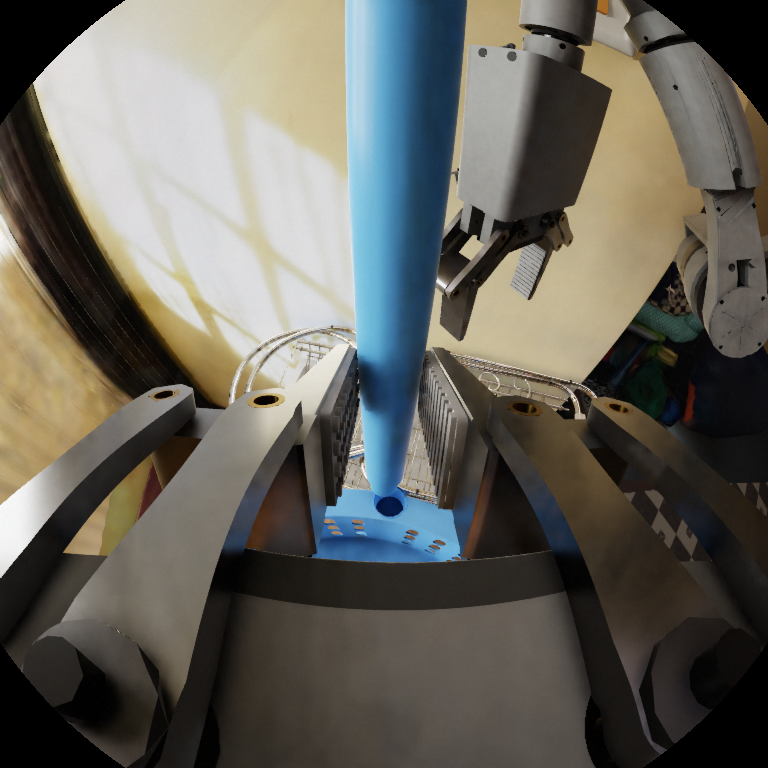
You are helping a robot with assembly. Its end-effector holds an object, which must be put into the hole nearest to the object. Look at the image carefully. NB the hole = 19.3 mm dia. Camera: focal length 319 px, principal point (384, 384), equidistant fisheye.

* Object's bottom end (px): (384, 484)
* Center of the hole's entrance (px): (390, 501)
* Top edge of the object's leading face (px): (384, 471)
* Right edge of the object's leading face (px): (397, 484)
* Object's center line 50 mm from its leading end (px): (385, 448)
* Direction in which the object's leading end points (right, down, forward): [-0.02, 0.62, 0.78]
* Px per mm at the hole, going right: 1.6
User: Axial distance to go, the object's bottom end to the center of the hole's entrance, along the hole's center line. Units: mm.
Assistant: Hard to tell when looking along the axis: roughly 0 to 13 mm. A look from the side would settle it.
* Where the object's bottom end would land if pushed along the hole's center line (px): (384, 485)
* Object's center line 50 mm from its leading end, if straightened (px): (383, 457)
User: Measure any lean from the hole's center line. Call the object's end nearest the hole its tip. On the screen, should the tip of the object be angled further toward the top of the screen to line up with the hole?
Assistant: Yes
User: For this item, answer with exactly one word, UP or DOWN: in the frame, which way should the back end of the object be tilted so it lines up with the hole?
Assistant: DOWN
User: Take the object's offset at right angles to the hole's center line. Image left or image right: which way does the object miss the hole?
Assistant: Image left
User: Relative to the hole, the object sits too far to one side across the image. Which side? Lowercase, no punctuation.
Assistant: left
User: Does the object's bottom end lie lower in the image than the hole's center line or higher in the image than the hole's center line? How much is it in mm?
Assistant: Higher, 10.5 mm
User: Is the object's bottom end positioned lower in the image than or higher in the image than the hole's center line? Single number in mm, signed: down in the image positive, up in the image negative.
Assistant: -10.5
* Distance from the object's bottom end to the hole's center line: 11.1 mm
